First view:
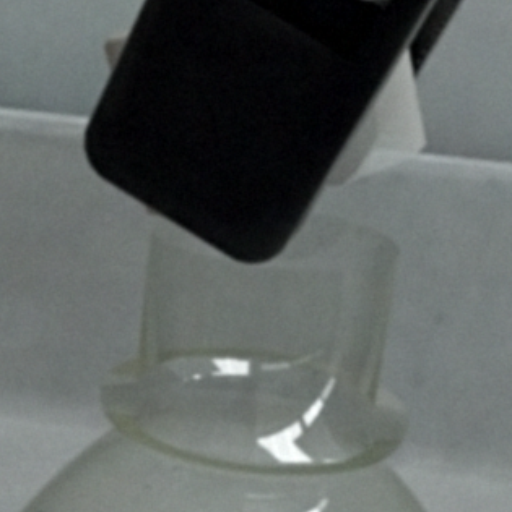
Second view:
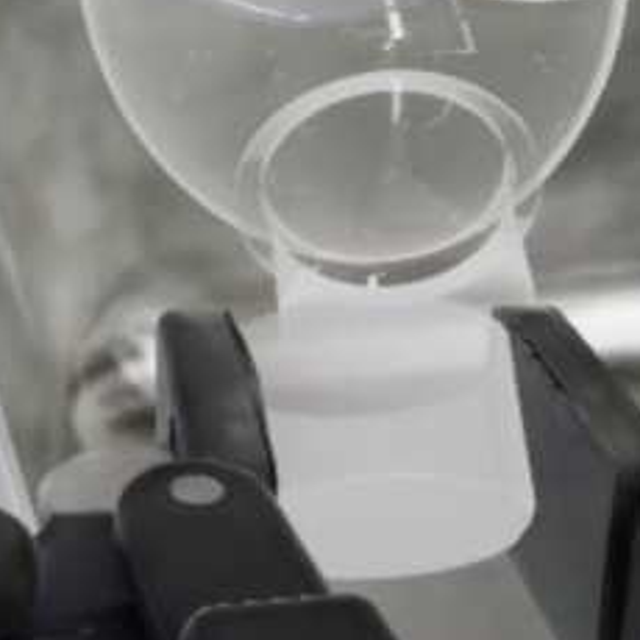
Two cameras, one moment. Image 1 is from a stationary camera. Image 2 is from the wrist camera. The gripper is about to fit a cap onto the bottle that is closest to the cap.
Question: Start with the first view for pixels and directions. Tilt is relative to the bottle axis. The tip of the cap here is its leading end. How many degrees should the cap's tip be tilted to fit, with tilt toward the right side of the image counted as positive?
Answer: -19°
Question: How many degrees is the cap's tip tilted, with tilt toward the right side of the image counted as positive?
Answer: 19°
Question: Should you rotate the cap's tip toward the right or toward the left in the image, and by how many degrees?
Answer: Toward the left, 19°
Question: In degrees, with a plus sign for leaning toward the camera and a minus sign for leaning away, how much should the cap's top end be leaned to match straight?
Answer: +2°
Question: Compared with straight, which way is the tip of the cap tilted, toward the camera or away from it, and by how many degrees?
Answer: Toward the camera, 2°
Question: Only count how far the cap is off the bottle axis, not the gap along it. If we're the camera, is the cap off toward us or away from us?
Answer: away from us
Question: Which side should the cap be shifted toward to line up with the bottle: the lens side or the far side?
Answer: the lens side
